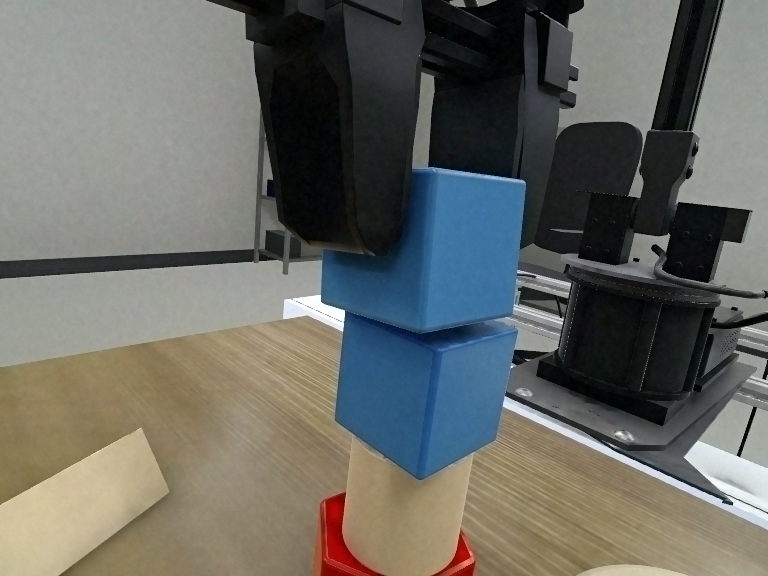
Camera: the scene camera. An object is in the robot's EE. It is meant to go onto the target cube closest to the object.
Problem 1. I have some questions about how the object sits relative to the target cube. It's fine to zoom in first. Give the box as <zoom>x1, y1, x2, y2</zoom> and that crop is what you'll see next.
<zoom>260, 70, 580, 390</zoom>
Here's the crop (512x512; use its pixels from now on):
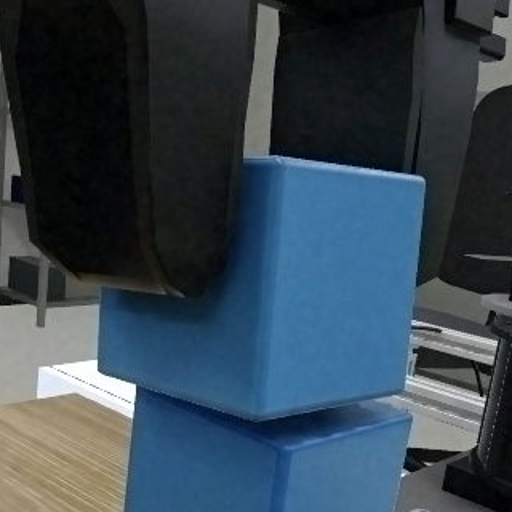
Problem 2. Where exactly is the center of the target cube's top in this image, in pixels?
(274, 396)
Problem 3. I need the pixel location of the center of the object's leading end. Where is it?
(249, 384)
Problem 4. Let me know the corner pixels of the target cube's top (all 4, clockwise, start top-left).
(131, 380), (265, 360), (418, 413), (287, 448)
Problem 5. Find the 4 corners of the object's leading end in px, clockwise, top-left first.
(93, 374), (246, 357), (409, 395), (254, 425)
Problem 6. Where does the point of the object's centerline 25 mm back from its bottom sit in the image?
(262, 196)
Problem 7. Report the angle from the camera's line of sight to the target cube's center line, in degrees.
73.4°
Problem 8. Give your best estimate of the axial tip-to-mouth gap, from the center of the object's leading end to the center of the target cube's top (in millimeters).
3 mm
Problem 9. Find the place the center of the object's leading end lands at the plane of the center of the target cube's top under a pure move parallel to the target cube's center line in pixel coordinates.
(247, 403)
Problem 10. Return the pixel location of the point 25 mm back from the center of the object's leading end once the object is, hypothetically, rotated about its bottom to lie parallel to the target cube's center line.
(273, 197)
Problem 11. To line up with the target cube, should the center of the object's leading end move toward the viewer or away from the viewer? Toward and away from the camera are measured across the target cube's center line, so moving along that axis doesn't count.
away
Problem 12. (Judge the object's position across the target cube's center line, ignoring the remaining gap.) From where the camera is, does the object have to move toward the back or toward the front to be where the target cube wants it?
back
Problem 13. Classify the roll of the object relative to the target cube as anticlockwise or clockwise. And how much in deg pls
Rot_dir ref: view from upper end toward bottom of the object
clockwise, 1.5°
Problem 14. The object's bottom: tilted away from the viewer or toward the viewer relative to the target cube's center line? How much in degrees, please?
toward, 4.1°
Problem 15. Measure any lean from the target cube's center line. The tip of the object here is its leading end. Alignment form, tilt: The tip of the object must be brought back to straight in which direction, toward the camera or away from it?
The tip must be brought back 4.1° away from the camera.
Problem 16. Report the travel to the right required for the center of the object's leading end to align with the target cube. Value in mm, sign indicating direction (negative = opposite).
4
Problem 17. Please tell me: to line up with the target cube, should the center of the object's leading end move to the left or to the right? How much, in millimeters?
right, 4 mm
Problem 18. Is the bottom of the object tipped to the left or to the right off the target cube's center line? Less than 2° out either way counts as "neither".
right
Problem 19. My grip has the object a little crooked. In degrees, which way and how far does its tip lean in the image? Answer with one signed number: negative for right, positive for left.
-3.4°
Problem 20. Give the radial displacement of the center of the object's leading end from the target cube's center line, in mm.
6 mm
